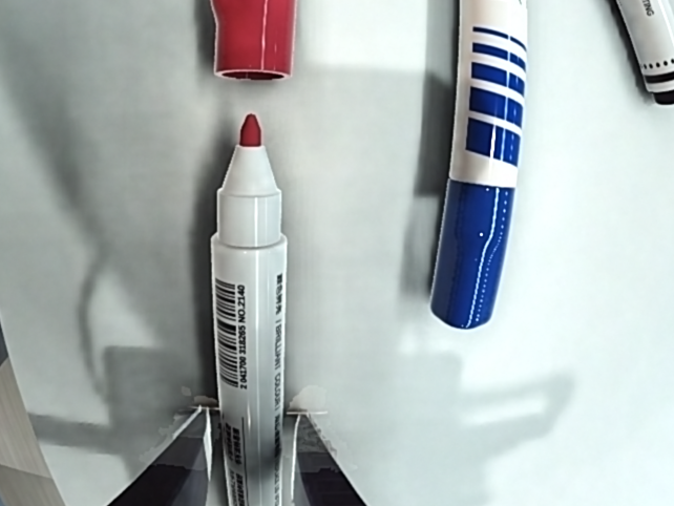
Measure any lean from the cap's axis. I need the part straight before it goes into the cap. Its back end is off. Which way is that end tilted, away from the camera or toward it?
Away from the camera.
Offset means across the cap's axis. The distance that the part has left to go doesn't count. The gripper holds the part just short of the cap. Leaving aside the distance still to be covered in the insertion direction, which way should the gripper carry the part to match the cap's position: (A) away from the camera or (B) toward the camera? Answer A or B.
A
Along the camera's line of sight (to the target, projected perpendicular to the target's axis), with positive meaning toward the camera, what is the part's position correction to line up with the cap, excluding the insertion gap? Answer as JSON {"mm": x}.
{"mm": -4.7}
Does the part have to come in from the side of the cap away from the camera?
No
